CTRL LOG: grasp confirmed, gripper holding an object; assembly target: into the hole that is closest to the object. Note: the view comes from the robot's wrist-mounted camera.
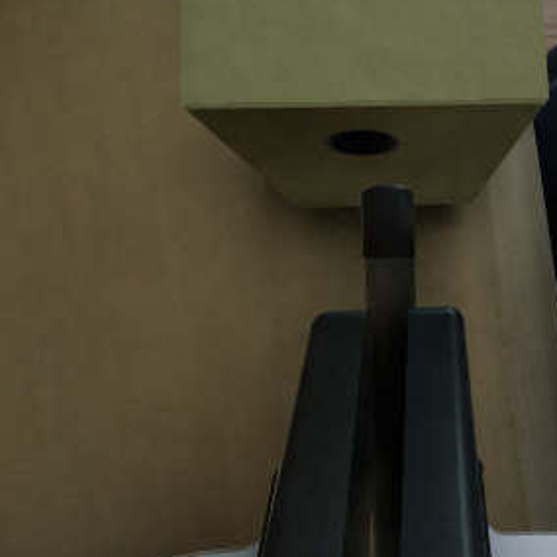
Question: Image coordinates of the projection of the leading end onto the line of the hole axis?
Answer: (364, 197)
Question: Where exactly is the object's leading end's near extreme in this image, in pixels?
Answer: (387, 183)
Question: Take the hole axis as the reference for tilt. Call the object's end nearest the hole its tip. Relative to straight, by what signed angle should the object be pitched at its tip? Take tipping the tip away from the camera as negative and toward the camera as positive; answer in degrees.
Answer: -8°
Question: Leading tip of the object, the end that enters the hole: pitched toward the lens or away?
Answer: Toward the lens
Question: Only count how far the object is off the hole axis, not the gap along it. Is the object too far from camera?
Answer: No
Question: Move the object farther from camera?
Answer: Yes
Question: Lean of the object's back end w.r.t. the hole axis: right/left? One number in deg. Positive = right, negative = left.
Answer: 0
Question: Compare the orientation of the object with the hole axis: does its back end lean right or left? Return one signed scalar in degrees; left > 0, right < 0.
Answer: 0
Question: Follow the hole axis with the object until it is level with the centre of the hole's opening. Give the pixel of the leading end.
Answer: (384, 128)
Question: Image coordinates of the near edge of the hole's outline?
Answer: (361, 130)
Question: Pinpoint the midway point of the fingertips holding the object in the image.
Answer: (392, 361)
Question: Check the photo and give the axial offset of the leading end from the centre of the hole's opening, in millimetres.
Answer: 9.0
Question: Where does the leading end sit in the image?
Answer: (386, 187)
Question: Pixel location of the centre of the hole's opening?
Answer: (363, 143)
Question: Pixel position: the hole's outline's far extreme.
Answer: (364, 154)
